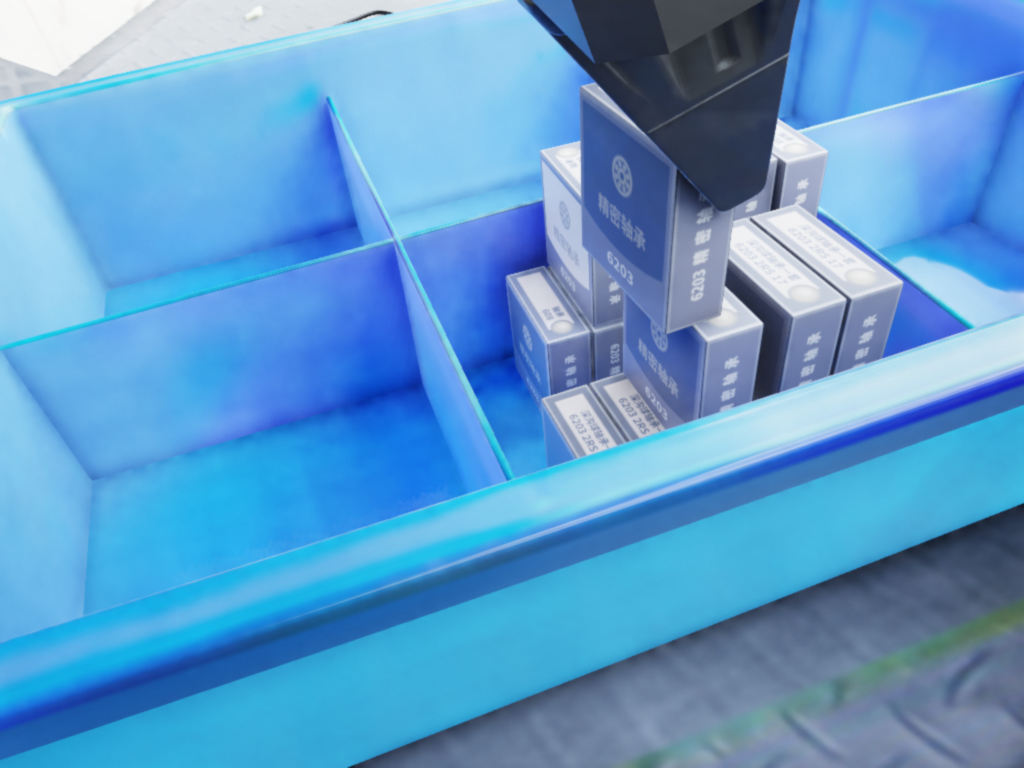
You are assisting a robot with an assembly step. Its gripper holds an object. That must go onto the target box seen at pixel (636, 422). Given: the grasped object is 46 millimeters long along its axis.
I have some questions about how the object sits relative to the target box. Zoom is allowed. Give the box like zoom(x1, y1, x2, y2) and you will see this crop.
zoom(430, 20, 1000, 590)
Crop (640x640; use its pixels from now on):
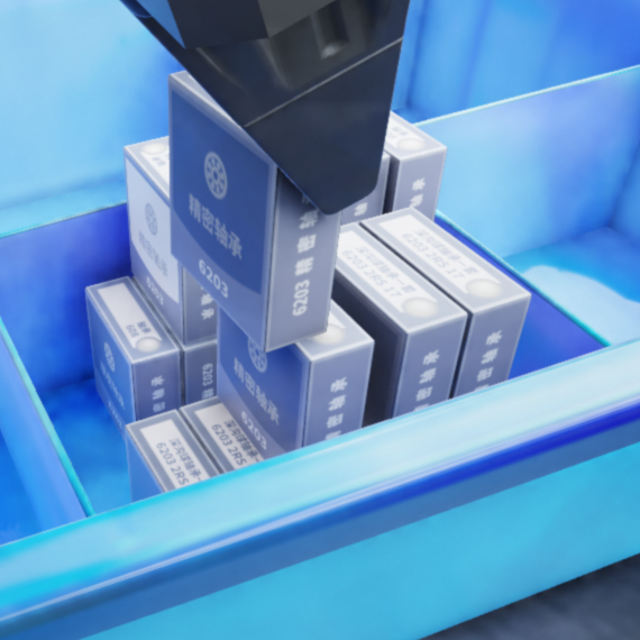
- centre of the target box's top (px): (232, 452)
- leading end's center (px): (243, 291)
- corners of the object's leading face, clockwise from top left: (169, 254), (226, 237), (327, 333), (263, 354)
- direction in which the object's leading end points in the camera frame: [0.07, 0.74, 0.67]
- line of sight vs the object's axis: 55°
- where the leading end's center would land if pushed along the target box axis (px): (239, 433)

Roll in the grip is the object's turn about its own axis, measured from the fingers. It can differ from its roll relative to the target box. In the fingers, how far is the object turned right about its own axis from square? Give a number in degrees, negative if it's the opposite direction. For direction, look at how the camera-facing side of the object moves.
7

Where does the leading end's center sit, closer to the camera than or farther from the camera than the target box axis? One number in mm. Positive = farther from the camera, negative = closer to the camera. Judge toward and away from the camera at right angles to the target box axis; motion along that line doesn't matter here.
7.3

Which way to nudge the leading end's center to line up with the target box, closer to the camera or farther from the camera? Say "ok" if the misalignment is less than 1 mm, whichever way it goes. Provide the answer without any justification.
closer

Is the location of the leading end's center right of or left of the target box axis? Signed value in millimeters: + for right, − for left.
1.8

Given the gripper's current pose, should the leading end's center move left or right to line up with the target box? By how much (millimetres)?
left, 1.8 mm

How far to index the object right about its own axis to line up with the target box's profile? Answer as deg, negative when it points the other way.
-3

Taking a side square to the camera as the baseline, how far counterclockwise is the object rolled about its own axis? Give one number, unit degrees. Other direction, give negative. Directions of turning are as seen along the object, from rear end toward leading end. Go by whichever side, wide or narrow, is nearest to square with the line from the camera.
31
